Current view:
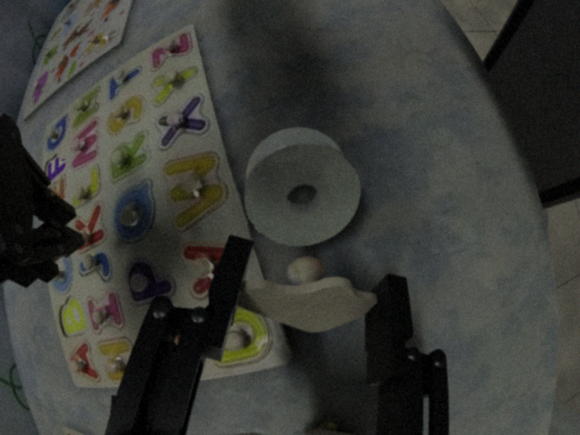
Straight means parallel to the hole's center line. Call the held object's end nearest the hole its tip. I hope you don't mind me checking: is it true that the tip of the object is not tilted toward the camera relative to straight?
No
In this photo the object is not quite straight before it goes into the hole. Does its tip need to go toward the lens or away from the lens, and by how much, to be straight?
Away from the lens, 13°
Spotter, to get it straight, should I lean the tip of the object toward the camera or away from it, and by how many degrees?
Away from the camera, 13°
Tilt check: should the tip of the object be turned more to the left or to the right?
left
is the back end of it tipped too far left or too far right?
left
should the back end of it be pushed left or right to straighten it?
right
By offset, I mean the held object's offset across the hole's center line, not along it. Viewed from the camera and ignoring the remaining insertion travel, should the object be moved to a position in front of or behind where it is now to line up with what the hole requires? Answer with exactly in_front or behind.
in_front
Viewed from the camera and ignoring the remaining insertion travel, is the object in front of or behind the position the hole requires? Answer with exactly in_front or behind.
behind
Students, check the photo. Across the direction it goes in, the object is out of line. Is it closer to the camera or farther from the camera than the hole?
Farther
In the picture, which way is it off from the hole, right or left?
left
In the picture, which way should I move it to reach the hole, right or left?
right
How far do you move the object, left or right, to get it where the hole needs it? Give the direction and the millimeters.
4.7 mm right
